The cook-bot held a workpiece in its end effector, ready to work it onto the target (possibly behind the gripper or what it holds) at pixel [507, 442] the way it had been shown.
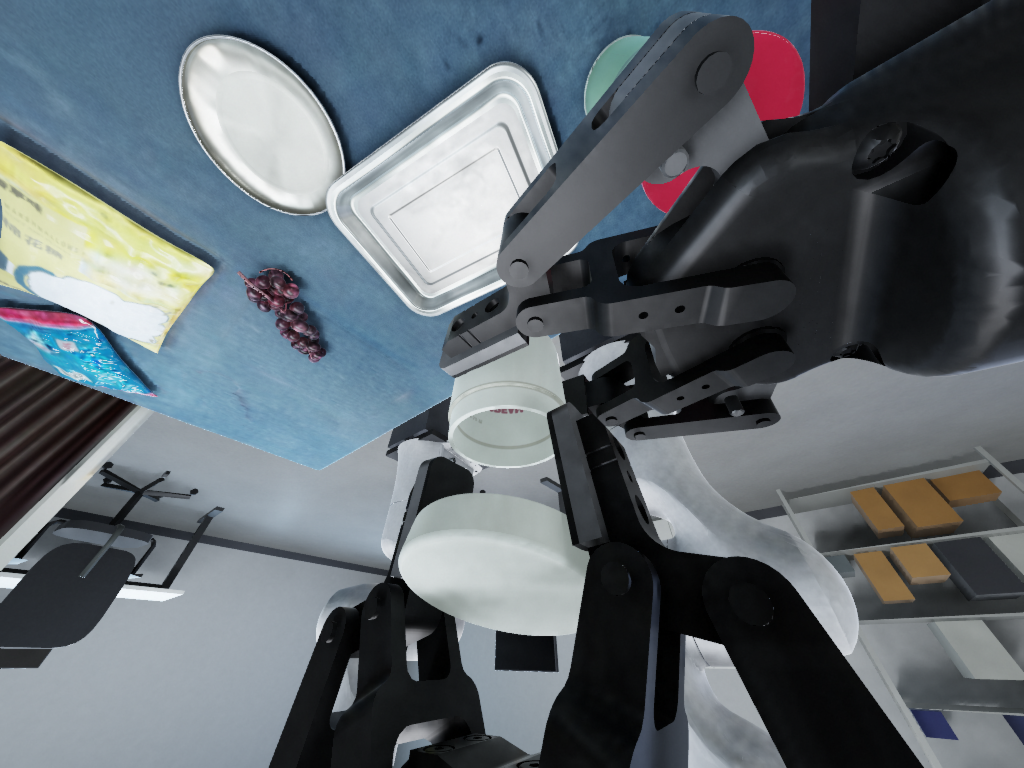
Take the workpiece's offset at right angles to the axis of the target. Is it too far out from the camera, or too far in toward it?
Too far in toward the camera, 8 mm.
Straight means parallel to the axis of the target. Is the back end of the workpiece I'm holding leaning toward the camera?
Yes.
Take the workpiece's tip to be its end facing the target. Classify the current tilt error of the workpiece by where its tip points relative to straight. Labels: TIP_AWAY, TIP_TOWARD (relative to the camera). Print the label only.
TIP_AWAY
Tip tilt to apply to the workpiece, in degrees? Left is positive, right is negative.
+9°
